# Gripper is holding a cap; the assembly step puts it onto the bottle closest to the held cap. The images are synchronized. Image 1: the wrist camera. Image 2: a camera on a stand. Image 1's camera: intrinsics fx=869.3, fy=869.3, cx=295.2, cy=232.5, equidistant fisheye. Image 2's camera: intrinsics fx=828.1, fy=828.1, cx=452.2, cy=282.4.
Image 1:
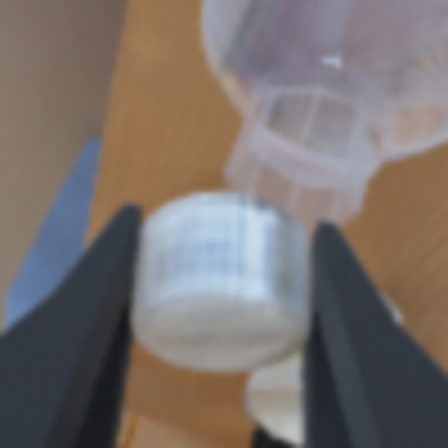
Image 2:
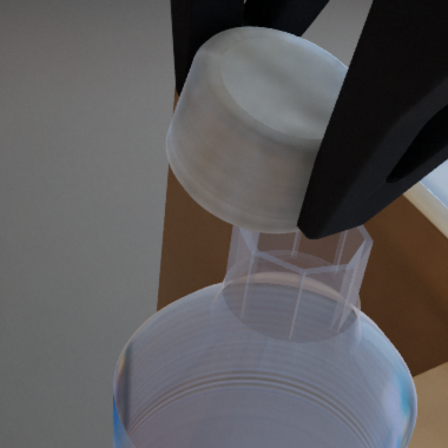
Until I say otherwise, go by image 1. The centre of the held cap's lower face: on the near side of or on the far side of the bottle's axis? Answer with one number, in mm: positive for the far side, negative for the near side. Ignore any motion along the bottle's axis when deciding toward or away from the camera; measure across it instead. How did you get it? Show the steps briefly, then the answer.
Image 1: leading end at (224, 237), bottle at (290, 194)
Image 2: leading end at (253, 171), bottle at (305, 230)
Let g be the gap along the axis, d the offset away from image 1's camera, and s the offset to the right in image 1
s ≈ -8.2 mm
In image 1 it looks 10.4 mm out along the axis: 0.79 g + 0.62 d + 0.02 s = 10.4
In image 2 it looks 7.6 mm out along the axis: 0.8 g - 0.42 d - 0.43 s = 7.6
Solving: g = 8.4 mm, d = 6.3 mm
Answer: 6.3

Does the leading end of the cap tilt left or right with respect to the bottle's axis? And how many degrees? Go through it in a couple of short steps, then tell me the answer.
Leading end at (224, 237)
10 mm back along its center line: (222, 287)
If it were straight, that would be at (207, 285)
The difference has a component of 15.5 px right
At about 6.09 px/mm, that's 15.5 / 6.09 = 2.5 mm
Its tail end leans asin(2.5 / 10) = 14° that way, so its leading end points left
Answer: 14 degrees left
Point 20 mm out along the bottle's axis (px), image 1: (259, 290)
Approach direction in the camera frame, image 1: [0.24, -0.78, 0.58]
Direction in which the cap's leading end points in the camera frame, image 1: [-0.01, -0.82, 0.57]
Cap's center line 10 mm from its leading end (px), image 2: (272, 129)
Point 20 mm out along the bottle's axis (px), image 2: (326, 131)
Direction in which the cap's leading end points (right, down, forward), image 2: [-0.46, 0.57, 0.68]
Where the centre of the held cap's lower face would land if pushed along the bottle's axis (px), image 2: (247, 212)
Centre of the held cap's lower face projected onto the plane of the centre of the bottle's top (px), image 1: (238, 200)

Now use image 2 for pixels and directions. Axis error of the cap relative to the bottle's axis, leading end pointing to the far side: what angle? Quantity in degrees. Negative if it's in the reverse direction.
10

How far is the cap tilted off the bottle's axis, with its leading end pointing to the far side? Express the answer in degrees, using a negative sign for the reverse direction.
10
